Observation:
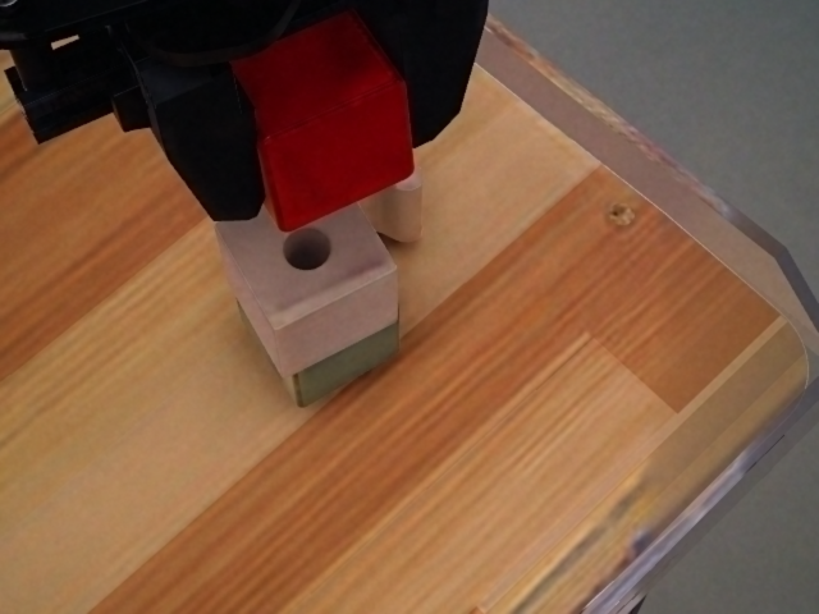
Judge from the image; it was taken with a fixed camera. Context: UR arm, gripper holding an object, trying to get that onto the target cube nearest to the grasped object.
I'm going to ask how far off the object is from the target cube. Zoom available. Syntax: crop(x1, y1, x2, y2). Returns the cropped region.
crop(0, 30, 500, 530)
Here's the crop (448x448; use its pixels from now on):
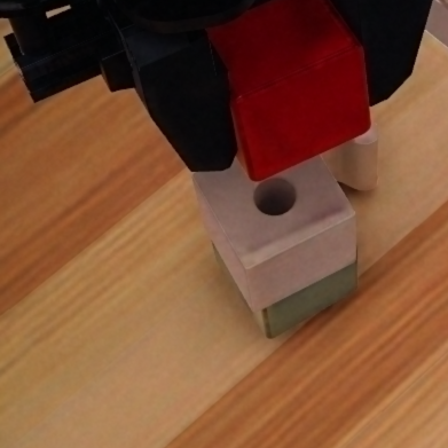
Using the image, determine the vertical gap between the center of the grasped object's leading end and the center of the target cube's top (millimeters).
34 mm
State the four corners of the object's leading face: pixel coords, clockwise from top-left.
(195, 91), (311, 40), (373, 132), (253, 187)
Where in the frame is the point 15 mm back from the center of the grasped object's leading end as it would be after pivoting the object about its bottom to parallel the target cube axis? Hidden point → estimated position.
(279, 75)
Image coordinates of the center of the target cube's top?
(273, 193)
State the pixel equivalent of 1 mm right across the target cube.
4.2
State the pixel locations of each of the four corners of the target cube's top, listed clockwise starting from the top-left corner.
(188, 173), (300, 119), (358, 213), (244, 270)
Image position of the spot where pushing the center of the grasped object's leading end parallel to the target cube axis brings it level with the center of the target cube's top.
(290, 182)
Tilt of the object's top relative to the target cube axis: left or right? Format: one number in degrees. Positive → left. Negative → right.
2.4
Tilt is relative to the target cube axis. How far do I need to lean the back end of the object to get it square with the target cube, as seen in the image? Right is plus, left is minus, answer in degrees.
2.4°
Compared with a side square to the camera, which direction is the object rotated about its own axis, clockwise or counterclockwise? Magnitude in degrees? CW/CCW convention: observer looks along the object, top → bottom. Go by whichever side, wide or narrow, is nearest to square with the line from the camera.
Counterclockwise, 17.8°
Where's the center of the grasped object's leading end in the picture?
(283, 111)
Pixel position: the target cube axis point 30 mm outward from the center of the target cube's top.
(264, 131)
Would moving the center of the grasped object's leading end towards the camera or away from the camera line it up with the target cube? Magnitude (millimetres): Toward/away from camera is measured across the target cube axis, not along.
Towards, 2 mm
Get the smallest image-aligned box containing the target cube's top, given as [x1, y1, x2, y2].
[188, 119, 358, 270]
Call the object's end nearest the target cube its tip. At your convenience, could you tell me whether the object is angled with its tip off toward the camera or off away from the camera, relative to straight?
Toward
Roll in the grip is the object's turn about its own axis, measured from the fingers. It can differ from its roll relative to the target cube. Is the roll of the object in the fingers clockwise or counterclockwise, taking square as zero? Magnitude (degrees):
Counterclockwise, 0.1°
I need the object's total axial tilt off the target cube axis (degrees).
8.4°
